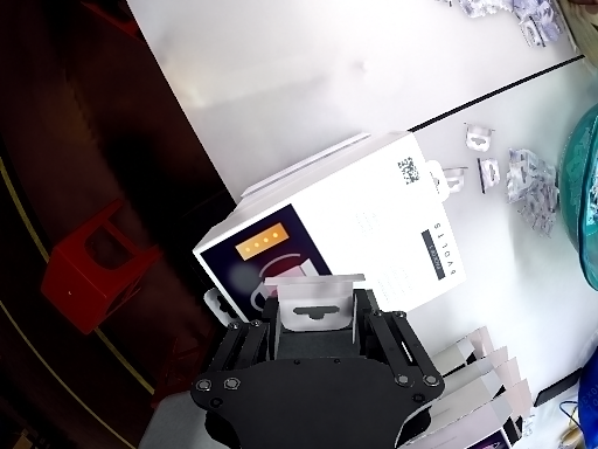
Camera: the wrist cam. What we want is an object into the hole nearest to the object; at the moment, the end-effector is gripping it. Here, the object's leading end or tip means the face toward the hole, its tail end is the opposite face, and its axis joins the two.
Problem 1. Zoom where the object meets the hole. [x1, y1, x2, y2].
[270, 230, 410, 370]
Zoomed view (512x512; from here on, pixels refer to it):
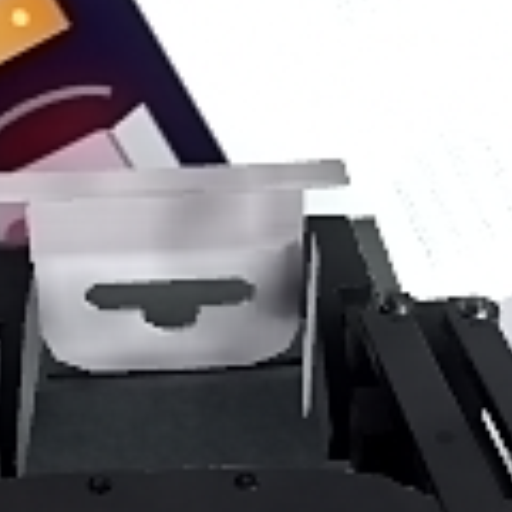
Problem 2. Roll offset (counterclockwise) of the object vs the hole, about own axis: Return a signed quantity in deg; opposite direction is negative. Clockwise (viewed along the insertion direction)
-0.7
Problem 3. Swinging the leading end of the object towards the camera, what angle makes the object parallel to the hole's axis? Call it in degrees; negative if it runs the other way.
-1.8
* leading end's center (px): [172, 366]
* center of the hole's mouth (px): [177, 370]
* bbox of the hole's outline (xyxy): [46, 357, 307, 380]
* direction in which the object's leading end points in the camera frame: [0.06, 0.95, 0.29]
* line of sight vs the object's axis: 52.9°
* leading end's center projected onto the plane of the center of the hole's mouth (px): [172, 369]
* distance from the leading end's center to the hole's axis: 0.8 mm
